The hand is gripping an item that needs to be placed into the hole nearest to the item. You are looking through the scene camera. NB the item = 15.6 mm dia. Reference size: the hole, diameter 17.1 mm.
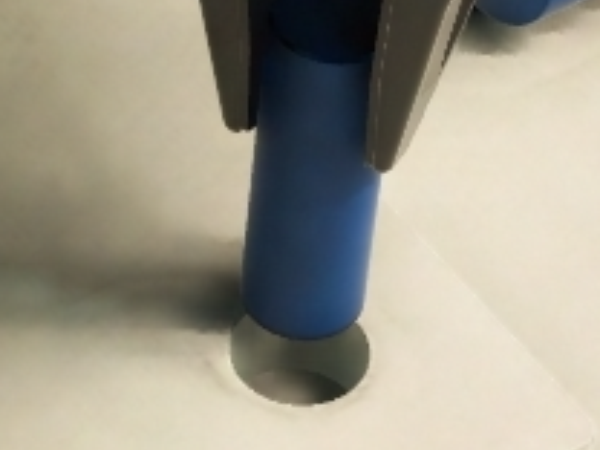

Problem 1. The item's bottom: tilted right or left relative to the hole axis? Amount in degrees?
Left, 1 deg
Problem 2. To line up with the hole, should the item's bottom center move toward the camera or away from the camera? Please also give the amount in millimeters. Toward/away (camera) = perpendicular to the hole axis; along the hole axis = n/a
Toward, 7.6 mm
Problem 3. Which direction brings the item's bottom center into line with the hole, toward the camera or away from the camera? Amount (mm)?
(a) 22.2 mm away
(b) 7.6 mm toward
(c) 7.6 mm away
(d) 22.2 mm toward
b
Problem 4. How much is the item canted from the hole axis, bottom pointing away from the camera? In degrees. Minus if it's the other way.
0
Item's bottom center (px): x=302, y=295
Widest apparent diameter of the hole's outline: 139 px
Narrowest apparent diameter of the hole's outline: 106 px
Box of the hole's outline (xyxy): [230, 298, 369, 404]
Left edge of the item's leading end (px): x=239, y=289
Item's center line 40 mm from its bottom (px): x=328, y=68
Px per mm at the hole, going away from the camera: 6.2
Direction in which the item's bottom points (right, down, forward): [-0.08, 0.66, 0.75]
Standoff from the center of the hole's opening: 1.6 mm
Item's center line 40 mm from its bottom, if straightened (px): x=320, y=69
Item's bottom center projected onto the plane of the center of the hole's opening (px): x=301, y=304
